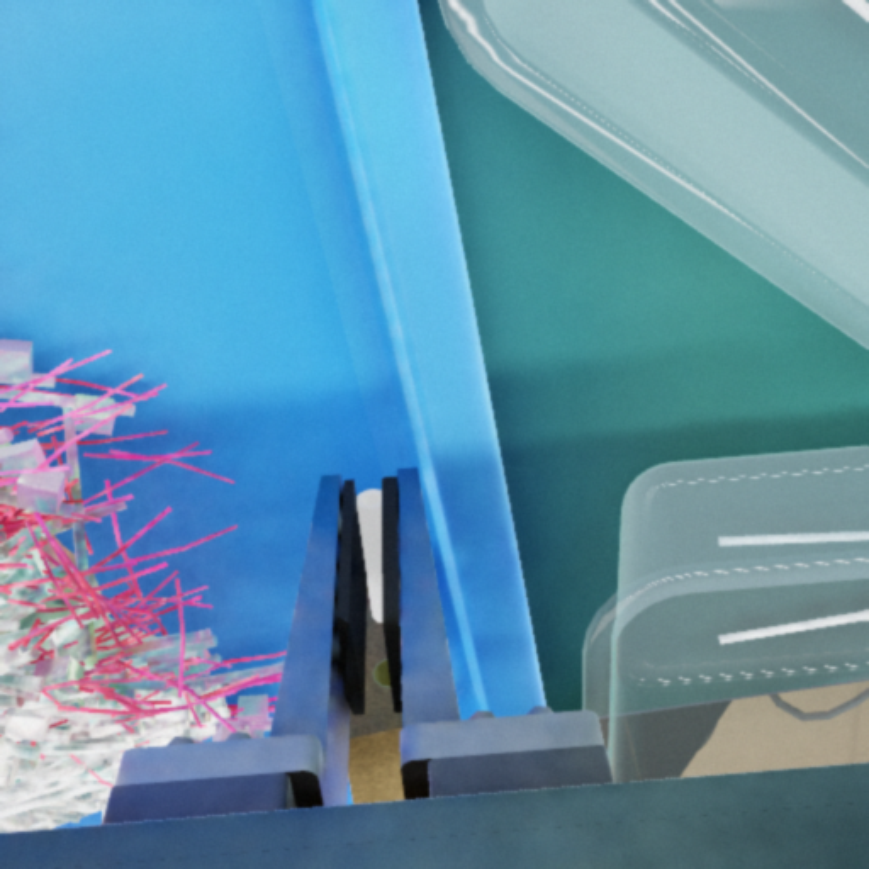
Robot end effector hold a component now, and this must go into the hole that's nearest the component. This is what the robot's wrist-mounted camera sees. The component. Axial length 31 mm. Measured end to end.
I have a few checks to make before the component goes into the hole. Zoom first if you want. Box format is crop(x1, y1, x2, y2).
crop(240, 450, 490, 700)
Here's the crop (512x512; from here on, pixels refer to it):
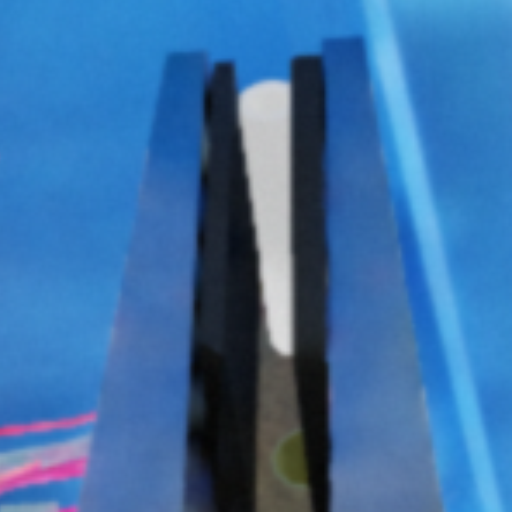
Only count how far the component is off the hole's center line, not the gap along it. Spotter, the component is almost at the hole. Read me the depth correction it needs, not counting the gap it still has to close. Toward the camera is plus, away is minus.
+3.1 mm
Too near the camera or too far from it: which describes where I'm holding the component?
Too far from it.
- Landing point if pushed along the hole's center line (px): [311, 435]
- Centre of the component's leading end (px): [299, 334]
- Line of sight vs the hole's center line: 43°
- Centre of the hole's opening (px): [312, 457]
